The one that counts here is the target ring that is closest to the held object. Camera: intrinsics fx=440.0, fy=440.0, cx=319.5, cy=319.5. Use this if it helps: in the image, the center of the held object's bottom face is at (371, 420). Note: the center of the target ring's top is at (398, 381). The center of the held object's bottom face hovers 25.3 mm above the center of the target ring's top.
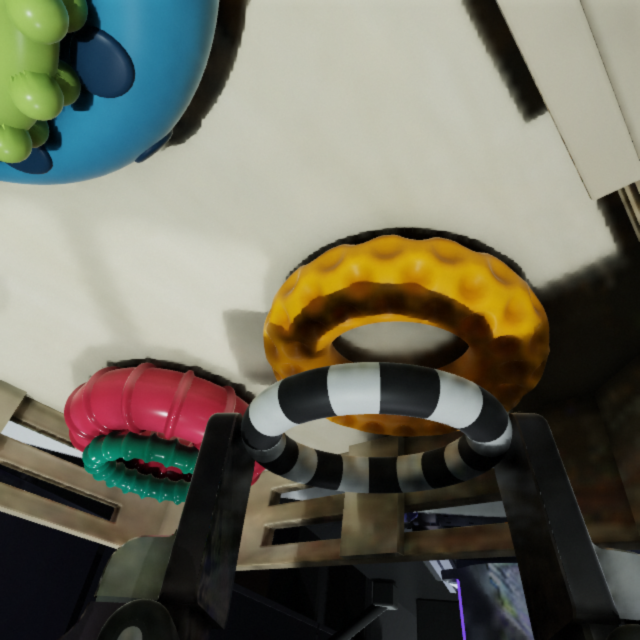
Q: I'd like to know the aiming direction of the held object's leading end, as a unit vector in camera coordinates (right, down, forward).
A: [0.04, -0.80, 0.59]
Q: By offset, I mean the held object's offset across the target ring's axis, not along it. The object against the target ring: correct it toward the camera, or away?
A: away
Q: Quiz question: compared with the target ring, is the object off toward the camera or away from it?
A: Toward it
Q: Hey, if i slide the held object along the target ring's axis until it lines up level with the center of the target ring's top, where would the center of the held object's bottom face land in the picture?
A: (376, 337)
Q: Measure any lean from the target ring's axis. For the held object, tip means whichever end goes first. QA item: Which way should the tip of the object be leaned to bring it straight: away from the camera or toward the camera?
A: The tip should be leaned 5° away from the camera.
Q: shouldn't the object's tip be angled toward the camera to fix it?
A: no
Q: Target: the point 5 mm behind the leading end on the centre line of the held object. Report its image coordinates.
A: (371, 440)
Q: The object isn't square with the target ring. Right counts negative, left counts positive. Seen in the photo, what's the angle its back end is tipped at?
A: -4°
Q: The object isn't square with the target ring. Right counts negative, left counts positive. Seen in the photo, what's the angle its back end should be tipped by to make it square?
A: 4°
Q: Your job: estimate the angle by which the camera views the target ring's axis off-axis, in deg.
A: 57°
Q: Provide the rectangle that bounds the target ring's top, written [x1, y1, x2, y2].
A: [275, 293, 534, 439]
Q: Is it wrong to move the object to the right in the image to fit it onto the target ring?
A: No
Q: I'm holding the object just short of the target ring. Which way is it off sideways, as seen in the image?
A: Left.
